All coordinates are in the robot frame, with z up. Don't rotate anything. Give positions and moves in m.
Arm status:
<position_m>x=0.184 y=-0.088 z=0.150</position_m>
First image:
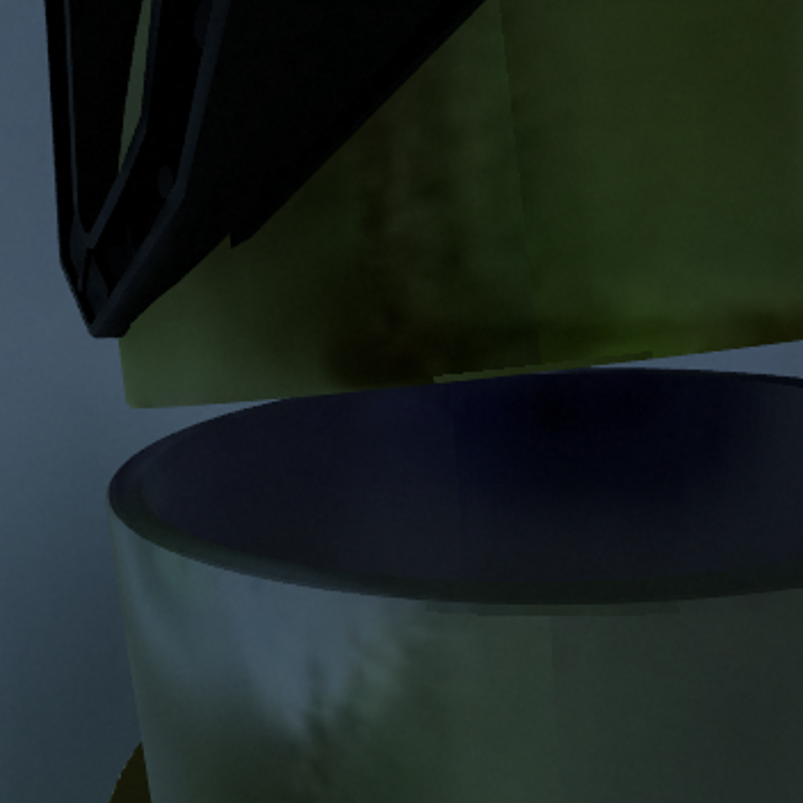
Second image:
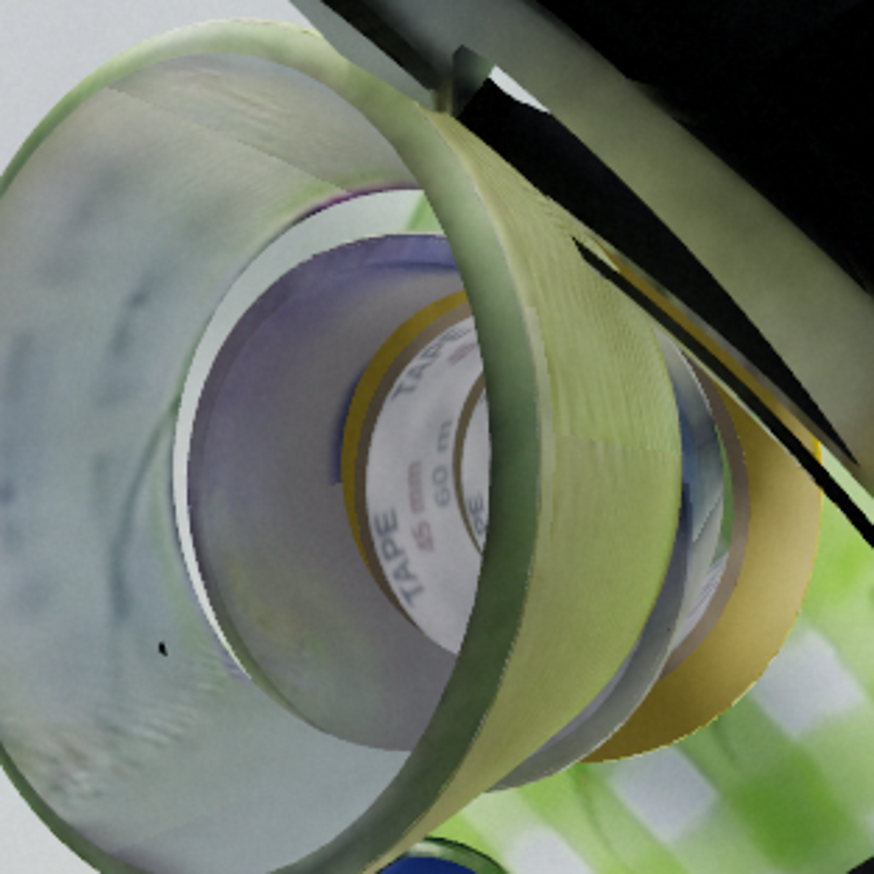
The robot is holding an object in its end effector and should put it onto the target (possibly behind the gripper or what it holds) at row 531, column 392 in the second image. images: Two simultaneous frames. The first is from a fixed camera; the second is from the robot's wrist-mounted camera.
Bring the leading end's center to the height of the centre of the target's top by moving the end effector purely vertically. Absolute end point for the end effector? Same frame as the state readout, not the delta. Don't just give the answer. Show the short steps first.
Now at x=0.184 y=-0.088 z=0.150
Move by x=0.000 y=0.000 z=-0.007
x: 0.184 + 0.000 = 0.184
y: -0.088 + 0.000 = -0.088
z: 0.150 - 0.007 = 0.143
=> x=0.184 y=-0.088 z=0.143

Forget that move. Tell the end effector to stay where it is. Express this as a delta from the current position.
x=0.000 y=0.000 z=0.000
